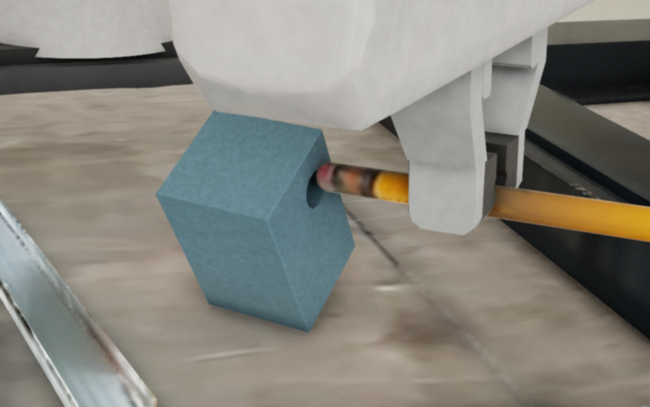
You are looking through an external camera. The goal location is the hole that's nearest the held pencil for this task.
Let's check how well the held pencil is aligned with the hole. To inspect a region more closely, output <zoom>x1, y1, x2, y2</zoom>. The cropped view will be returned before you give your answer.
<zoom>280, 110, 420, 250</zoom>
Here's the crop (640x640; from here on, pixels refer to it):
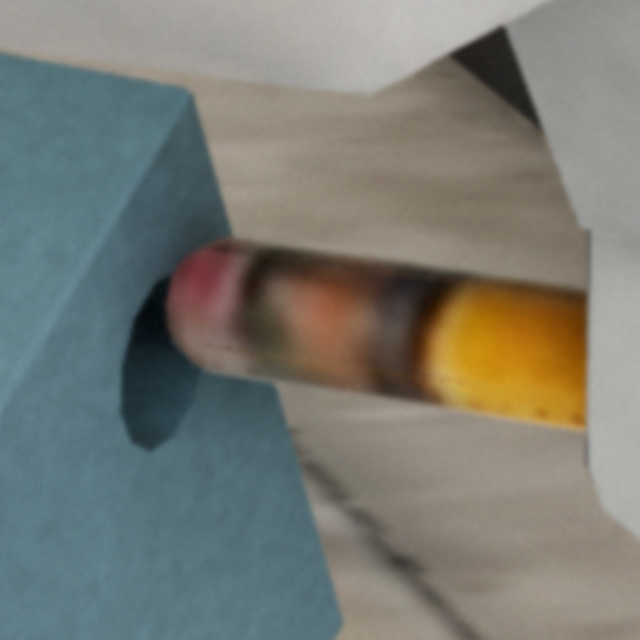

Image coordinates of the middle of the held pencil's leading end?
[189, 300]

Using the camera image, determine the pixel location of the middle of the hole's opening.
[163, 360]

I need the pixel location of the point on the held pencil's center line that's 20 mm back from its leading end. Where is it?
[486, 344]

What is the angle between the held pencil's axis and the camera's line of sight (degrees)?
63.0 degrees

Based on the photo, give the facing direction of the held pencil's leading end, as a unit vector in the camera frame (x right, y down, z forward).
[-0.88, -0.14, 0.45]

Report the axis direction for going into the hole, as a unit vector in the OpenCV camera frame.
[-0.89, -0.20, 0.42]

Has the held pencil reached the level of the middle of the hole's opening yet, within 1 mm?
yes

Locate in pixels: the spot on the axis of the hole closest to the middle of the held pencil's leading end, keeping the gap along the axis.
[171, 362]

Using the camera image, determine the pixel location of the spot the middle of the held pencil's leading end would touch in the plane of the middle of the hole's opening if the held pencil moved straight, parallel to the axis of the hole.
[181, 298]

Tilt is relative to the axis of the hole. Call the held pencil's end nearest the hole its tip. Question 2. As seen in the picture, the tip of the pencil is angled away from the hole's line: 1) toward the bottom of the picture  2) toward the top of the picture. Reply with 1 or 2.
1

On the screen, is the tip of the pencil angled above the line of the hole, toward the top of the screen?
No

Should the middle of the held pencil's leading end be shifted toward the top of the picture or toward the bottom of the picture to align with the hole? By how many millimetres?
down, 4 mm

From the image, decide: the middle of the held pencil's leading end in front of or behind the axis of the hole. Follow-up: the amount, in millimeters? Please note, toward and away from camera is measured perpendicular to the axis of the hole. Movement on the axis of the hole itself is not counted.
behind, 1 mm
